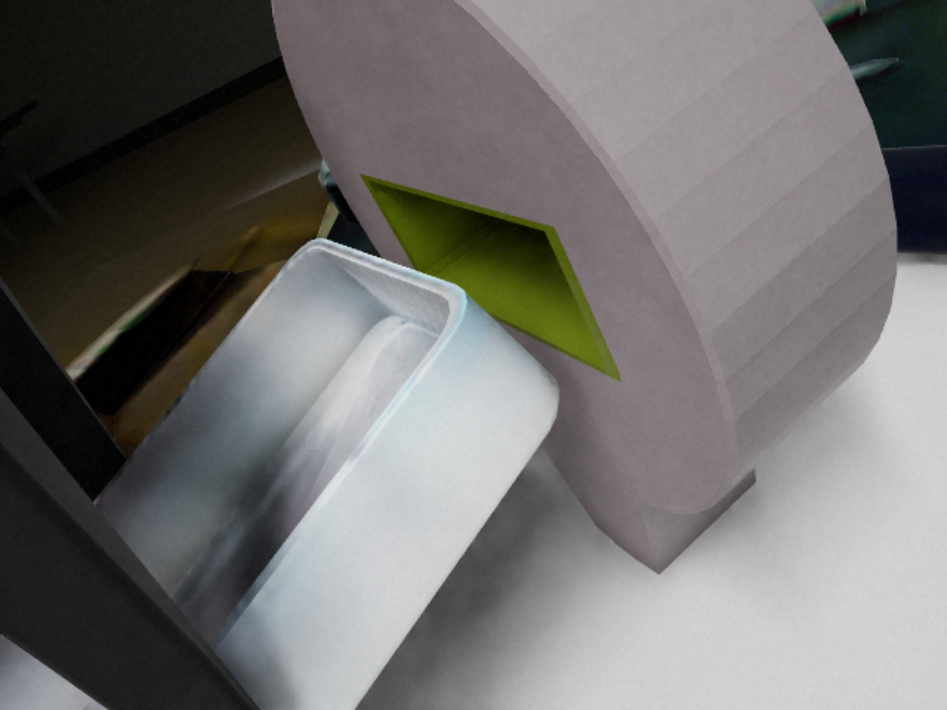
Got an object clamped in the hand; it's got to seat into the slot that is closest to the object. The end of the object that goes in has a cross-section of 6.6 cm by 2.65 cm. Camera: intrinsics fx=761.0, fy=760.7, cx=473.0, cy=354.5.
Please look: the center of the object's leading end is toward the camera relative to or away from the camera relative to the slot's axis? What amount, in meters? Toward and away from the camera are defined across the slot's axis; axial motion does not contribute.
Toward, 0.0018 m

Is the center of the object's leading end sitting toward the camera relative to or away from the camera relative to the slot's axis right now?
Toward

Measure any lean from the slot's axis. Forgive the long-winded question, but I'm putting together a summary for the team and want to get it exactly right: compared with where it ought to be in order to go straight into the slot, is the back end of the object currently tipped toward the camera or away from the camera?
Away

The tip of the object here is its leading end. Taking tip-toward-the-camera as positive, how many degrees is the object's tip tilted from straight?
4 degrees
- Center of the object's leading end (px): (427, 301)
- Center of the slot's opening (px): (471, 262)
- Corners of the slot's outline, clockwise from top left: (367, 180), (544, 231), (608, 370), (426, 281)
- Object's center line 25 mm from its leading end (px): (345, 411)
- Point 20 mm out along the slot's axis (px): (388, 324)
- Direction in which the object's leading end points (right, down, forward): [0.58, -0.80, 0.14]
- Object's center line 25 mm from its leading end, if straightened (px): (318, 384)
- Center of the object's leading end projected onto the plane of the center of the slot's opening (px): (476, 264)
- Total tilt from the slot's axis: 16°
